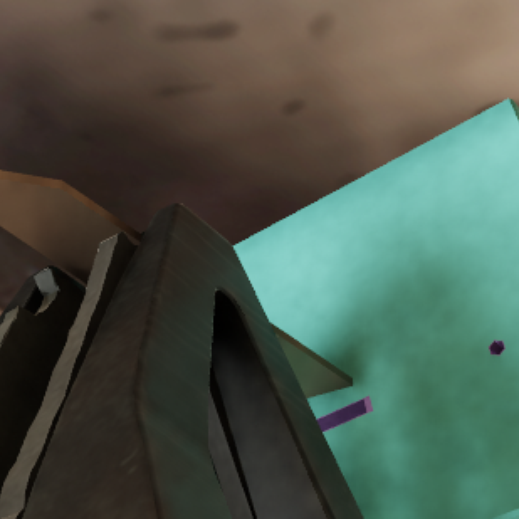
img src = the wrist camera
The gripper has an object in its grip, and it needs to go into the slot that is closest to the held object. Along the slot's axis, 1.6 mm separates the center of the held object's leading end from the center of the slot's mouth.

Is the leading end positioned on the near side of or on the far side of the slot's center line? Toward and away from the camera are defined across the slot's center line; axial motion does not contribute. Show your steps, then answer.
Leading end at (311, 393), slot at (320, 425)
Gap along the axis ≈ 1.6 mm
Pushed straight in, it lands at (317, 398)
Its miss has a component of 17.1 px to the far side
Scale that way ≈ 6.5 px/mm
Offset = 17.1 / 6.5 = 2.6 mm
So: far side

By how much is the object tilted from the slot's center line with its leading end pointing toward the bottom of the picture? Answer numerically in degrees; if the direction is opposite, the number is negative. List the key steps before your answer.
Leading end at (311, 393)
50 mm back along its center line: (40, 217)
If it were straight, that would be at (45, 198)
The difference has a component of 17.9 px toward the bottom of the picture
At about 9.87 px/mm, that's 17.9 / 9.87 = 1.8 mm
Its back end leans asin(1.8 / 50) = 2° that way, so its leading end points toward the top of the picture
So: -2

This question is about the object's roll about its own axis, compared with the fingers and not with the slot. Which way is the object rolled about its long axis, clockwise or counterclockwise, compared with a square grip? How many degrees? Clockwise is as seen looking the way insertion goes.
clockwise, 8 deg

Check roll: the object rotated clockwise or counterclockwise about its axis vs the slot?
clockwise

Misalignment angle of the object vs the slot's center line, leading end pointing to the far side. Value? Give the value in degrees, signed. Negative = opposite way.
1

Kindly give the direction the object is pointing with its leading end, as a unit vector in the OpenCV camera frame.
[0.66, 0.49, 0.57]
